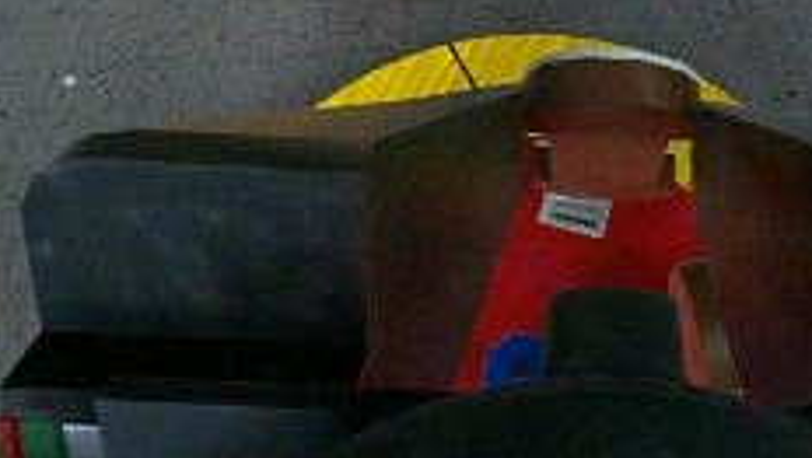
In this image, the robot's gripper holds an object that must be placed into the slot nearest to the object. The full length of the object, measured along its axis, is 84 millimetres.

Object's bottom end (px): (601, 196)
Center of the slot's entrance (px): (574, 211)
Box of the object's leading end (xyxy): [582, 190, 620, 201]
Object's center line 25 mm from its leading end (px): (604, 169)
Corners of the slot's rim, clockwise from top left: (551, 191), (605, 205), (598, 232), (544, 217)
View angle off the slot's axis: 10°
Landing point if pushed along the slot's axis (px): (601, 199)
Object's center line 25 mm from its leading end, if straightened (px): (605, 170)
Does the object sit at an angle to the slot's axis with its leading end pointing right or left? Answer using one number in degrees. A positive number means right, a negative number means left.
1
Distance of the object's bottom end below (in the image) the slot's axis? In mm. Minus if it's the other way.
-2.6
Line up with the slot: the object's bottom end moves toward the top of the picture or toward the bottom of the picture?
Down
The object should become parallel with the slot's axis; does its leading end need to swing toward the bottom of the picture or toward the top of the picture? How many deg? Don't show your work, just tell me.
0°
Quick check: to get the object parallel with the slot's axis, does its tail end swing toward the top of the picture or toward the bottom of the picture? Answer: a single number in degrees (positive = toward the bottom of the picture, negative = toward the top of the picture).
0
